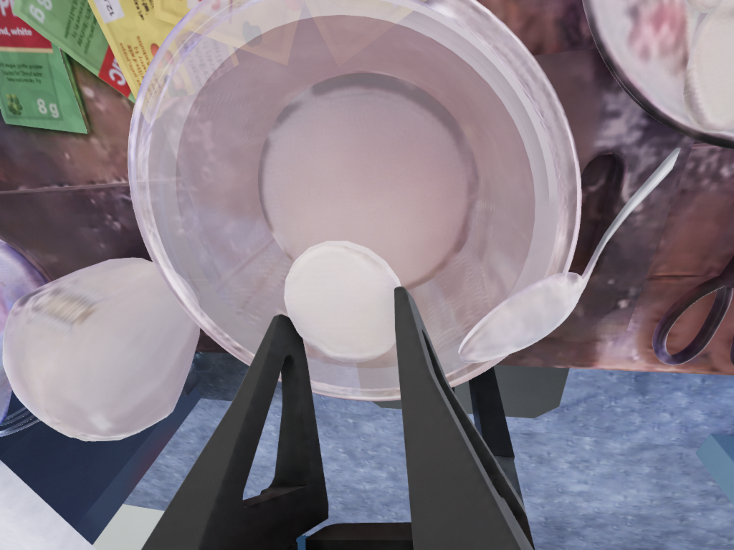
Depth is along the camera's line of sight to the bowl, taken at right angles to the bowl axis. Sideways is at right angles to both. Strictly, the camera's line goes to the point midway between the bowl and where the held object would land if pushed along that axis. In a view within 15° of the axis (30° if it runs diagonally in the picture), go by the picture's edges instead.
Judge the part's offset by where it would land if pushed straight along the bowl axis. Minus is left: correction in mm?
-12 mm
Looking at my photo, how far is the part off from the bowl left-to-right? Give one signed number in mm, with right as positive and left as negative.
+12 mm
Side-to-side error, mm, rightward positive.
12 mm
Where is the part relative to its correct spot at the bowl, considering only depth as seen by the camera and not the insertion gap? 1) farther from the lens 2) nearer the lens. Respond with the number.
1
